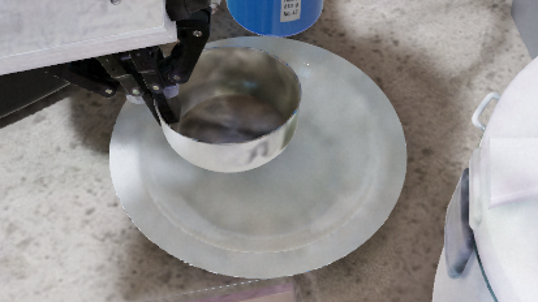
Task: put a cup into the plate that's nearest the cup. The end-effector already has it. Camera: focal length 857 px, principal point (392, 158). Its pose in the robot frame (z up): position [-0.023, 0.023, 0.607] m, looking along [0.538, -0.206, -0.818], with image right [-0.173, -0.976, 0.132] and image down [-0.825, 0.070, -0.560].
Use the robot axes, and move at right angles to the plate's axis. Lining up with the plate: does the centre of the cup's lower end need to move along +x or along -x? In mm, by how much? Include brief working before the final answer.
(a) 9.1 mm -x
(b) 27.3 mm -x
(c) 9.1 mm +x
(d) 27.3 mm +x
Move right ≈ 23.2 mm, along [-0.07, -1.00, 0.00]
Move to the far side ≈ -7.5 mm, along [1.00, -0.07, 0.00]
x: 23.2 × -0.07 + -7.5 × 1.0 = -9.1 mm
Final answer: a

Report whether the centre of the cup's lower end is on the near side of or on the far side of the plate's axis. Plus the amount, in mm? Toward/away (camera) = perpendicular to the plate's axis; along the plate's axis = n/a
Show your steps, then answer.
Leading end at (232, 131), plate at (261, 145)
Gap along the axis ≈ 9.2 mm
Pushed straight in, it lands at (232, 138)
Its miss has a component of 7.6 px to the far side
Scale that way ≈ 1.02 px/mm
Offset = 7.6 / 1.02 = 7.5 mm
Final answer: Far side, 7.5 mm

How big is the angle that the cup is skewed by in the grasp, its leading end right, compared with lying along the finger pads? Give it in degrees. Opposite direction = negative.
-15

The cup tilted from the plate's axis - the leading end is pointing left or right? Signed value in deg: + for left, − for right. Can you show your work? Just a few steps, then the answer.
Leading end at (232, 131)
30 mm back along its center line: (229, 104)
If it were straight, that would be at (231, 108)
The difference has a component of 1.9 px left
At about 1.33 px/mm, that's 1.9 / 1.33 = 1.4 mm
Its upper end leans asin(1.4 / 30) = 3° that way, so its leading end points right
Final answer: -3

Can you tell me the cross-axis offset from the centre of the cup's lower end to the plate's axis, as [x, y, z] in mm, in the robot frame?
[-9.2, -22.6, 0.0]

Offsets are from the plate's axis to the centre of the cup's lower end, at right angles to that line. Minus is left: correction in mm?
23.2 mm

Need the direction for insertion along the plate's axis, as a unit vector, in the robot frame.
[0.00, 0.00, -1.00]

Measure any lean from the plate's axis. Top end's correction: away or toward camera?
toward

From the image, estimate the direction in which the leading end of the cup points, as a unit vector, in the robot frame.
[-0.16, -0.04, -0.99]

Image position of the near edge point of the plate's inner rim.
(264, 261)

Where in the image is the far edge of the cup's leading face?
(233, 93)

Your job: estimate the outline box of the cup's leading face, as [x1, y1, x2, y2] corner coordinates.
[174, 93, 289, 173]

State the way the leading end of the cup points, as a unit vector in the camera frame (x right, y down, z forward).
[-0.07, 0.68, 0.73]

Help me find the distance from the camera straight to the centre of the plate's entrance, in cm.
69.6 cm

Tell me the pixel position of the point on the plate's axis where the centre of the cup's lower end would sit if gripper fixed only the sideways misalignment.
(262, 139)
